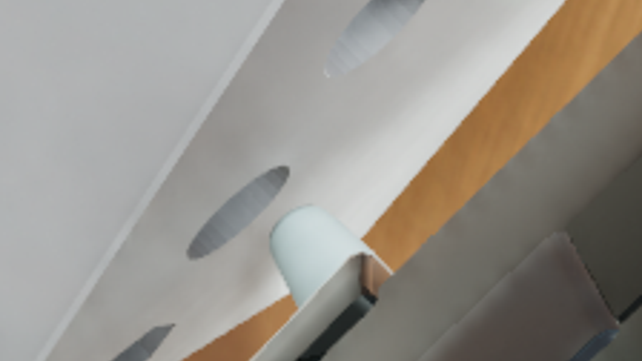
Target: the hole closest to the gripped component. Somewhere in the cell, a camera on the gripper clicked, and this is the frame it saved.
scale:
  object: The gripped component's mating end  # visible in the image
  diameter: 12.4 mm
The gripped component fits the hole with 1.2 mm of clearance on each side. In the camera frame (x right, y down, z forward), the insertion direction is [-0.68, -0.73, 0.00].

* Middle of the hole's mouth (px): (239,213)
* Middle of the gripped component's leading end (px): (292,223)
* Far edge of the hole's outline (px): (250,223)
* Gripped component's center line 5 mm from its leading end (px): (316,254)
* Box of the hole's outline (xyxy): [186, 165, 289, 259]
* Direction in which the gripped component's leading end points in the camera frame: [-0.59, -0.74, 0.33]
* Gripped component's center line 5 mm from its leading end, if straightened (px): (322,255)
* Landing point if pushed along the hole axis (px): (267,196)

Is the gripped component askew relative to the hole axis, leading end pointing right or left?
Right

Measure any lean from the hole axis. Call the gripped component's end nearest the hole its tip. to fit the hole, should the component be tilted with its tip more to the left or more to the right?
left

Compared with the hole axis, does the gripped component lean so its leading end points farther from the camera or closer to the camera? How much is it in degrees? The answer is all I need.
Farther, 19°

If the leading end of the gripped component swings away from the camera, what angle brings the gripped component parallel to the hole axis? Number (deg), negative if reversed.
-19

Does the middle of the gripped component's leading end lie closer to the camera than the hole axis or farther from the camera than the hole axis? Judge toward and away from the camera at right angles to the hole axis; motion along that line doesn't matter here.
Farther

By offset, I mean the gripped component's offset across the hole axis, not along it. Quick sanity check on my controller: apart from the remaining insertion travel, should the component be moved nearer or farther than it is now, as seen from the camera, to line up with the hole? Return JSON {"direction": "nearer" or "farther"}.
{"direction": "nearer"}
